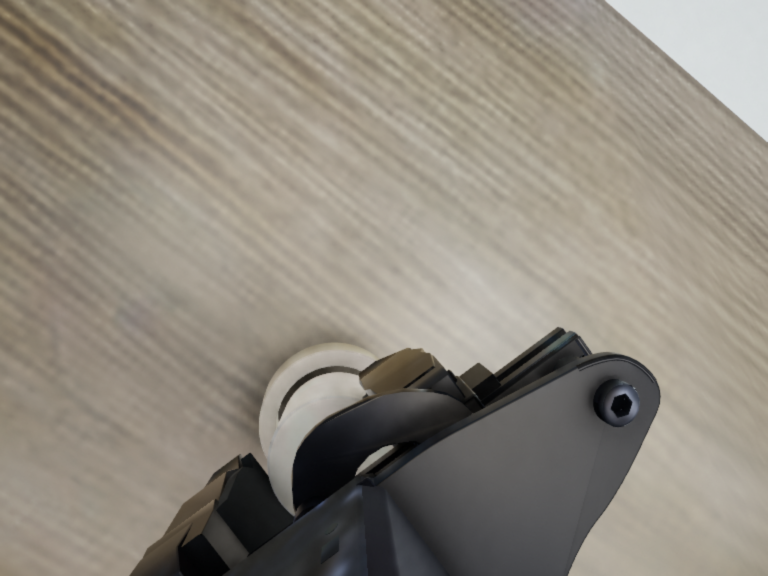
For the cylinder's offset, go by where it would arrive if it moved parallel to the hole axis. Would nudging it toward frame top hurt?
Yes
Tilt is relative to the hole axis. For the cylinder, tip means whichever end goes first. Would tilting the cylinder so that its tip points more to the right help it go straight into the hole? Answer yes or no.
no
